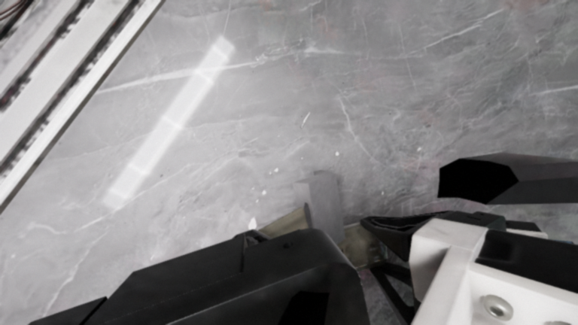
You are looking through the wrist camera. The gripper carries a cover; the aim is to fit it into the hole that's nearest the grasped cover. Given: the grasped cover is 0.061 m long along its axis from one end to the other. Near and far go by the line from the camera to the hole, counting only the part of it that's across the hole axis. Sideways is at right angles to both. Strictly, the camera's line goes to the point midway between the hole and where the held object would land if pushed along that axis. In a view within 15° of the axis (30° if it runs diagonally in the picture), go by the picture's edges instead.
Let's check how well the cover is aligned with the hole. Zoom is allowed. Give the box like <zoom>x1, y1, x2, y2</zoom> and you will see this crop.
<zoom>250, 180, 350, 280</zoom>
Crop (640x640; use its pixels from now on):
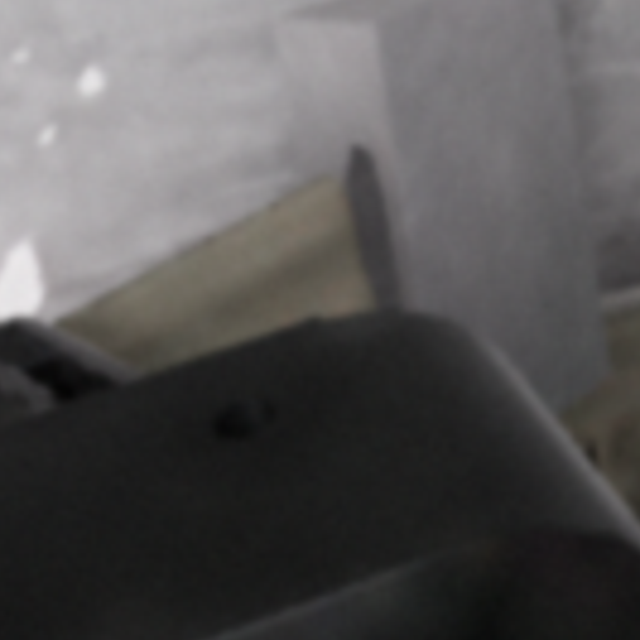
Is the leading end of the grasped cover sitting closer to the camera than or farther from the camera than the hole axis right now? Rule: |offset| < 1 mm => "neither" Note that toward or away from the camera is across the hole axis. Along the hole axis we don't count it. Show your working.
Leading end at [366, 254], hole at [375, 249]
Gap along the axis ≈ 1.4 mm
Pushed straight in, it lands at [374, 249]
Its miss has a component of 1.5 px farther from the camera
Scale that way ≈ 4.85 px/mm
Offset = 1.5 / 4.85 = 0.3 mm
=> neither
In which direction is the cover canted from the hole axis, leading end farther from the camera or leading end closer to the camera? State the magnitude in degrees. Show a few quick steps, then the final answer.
If it were straight, the cover would be seen about 52° from end-on
It's seen about 62° from end-on
Its tail end leans 62 - 52 = 10° farther from the camera, so its leading end points closer to the camera
=> Closer, 10 degrees
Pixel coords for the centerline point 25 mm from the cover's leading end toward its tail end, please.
[206, 350]
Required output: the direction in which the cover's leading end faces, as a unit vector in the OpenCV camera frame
[0.80, -0.30, 0.51]
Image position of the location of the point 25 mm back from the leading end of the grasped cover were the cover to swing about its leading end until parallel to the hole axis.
[216, 332]
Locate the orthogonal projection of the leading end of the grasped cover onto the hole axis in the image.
[368, 253]
